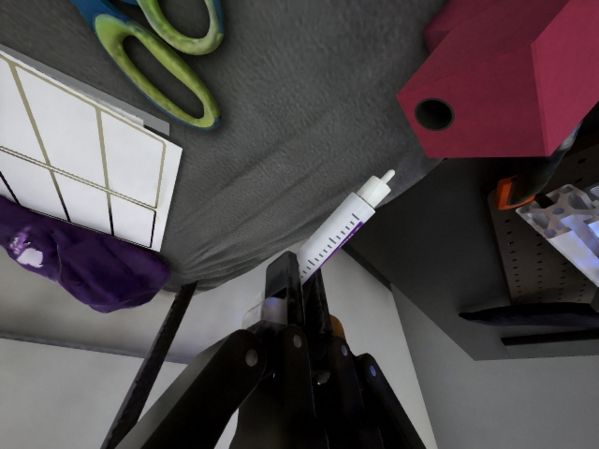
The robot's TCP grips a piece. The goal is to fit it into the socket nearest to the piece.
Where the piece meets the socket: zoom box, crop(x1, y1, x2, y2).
crop(280, 40, 510, 270)
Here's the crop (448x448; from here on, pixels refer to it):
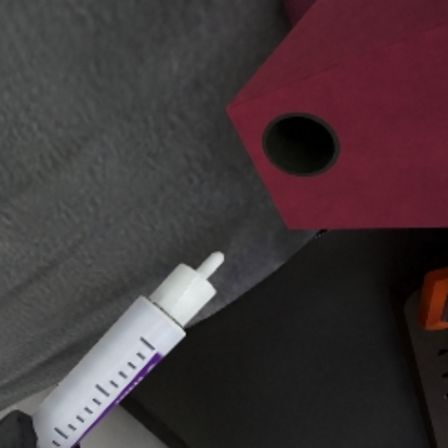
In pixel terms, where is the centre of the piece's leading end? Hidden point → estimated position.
[221, 253]
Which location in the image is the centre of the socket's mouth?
[298, 146]
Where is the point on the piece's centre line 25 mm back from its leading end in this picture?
[148, 330]
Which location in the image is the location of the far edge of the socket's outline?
[281, 167]
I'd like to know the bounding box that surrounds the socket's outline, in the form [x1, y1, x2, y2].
[266, 116, 334, 173]
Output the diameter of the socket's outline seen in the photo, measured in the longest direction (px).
69
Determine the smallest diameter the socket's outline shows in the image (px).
56
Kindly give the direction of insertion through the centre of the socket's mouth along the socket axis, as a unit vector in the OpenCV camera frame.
[0.65, -0.76, -0.03]
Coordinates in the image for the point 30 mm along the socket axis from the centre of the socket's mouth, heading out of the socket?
[216, 242]
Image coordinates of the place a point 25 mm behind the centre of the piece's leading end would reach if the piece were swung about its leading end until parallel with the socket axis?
[154, 332]
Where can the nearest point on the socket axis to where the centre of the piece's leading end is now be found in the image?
[212, 247]
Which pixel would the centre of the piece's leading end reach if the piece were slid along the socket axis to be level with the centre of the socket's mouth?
[308, 152]
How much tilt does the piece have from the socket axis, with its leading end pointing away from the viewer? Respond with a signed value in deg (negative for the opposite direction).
-12
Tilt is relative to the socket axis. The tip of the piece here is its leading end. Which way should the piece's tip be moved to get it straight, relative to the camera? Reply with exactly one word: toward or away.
away
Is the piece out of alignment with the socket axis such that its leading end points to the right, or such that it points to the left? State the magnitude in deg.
3° right
